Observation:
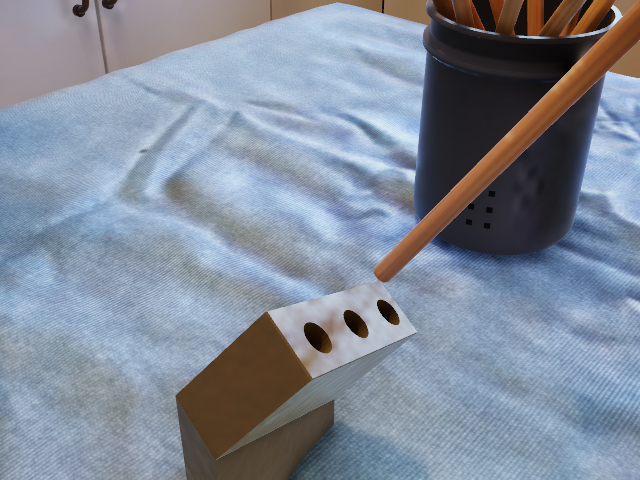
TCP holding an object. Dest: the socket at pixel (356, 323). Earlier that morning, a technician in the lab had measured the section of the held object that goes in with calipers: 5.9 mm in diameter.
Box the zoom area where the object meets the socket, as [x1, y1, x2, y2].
[320, 220, 490, 390]
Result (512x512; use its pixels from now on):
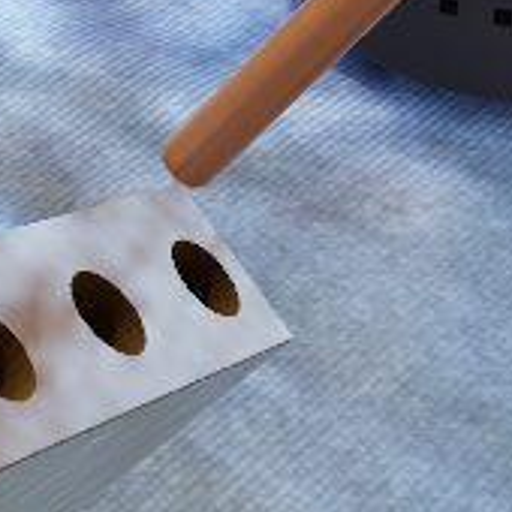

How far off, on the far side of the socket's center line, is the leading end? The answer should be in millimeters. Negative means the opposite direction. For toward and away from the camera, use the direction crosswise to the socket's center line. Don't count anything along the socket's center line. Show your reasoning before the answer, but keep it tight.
Leading end at [176, 173], socket at [108, 313]
Gap along the axis ≈ 11.8 mm
Pushed straight in, it lands at [92, 247]
Its miss has a component of 30.2 px farther from the camera
Scale that way ≈ 4.89 px/mm
Offset = 30.2 / 4.89 = 6.2 mm
Answer: +6.2

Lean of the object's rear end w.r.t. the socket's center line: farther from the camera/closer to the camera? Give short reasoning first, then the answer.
Leading end at [176, 173]
20 mm back along its center line: [325, 26]
If it were straight, that would be at [328, 41]
The difference has a component of 10.3 px farther from the camera
At about 3.71 px/mm, that's 10.3 / 3.71 = 2.8 mm
Its rear end leans asin(2.8 / 20) = 8° that way, so its leading end points closer to the camera
Answer: Farther
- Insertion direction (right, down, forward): [-0.65, 0.62, 0.44]
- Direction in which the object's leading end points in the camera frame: [-0.66, 0.69, 0.30]
